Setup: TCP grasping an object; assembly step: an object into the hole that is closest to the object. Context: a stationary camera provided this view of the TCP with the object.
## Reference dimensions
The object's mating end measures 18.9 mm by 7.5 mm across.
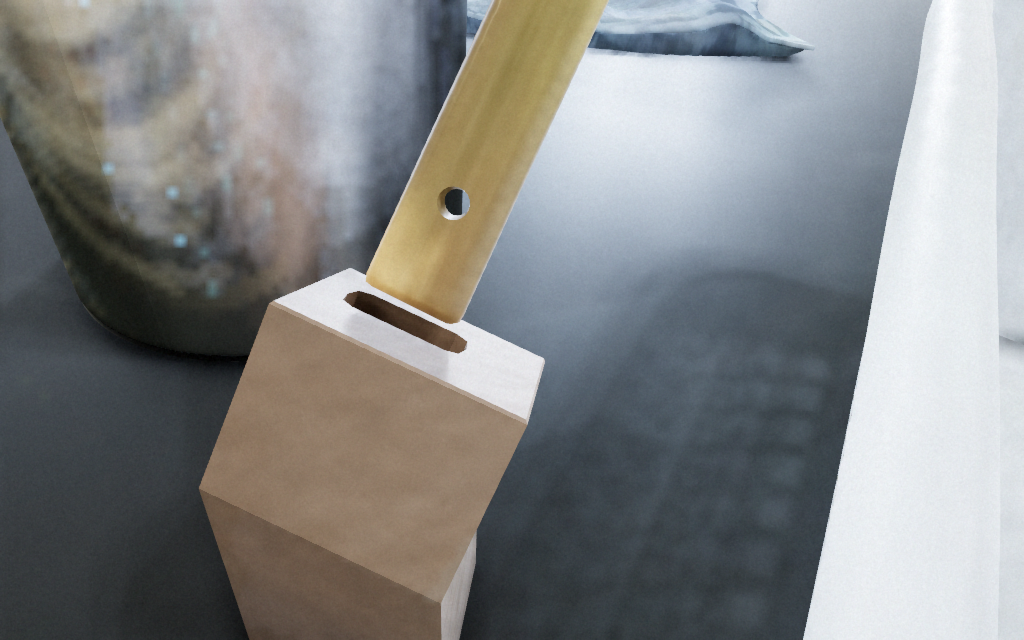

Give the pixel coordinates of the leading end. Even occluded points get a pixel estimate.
(410, 304)

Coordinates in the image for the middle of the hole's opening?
(407, 321)

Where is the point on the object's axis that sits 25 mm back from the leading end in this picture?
(468, 176)

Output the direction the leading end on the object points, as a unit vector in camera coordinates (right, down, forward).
[-0.43, 0.88, 0.22]

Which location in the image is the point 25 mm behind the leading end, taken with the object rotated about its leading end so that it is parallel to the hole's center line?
(465, 175)

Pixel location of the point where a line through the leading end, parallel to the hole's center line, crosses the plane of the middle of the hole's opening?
(401, 325)

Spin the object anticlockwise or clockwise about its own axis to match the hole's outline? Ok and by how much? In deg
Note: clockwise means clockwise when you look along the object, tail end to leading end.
1° clockwise

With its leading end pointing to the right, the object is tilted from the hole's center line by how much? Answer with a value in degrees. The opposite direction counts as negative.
-1

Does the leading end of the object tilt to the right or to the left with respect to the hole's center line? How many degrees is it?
1° left

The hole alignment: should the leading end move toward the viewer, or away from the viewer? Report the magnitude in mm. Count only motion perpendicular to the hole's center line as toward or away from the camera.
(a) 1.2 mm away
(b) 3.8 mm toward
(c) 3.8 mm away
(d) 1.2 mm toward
c

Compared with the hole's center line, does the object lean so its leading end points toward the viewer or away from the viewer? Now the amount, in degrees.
0°
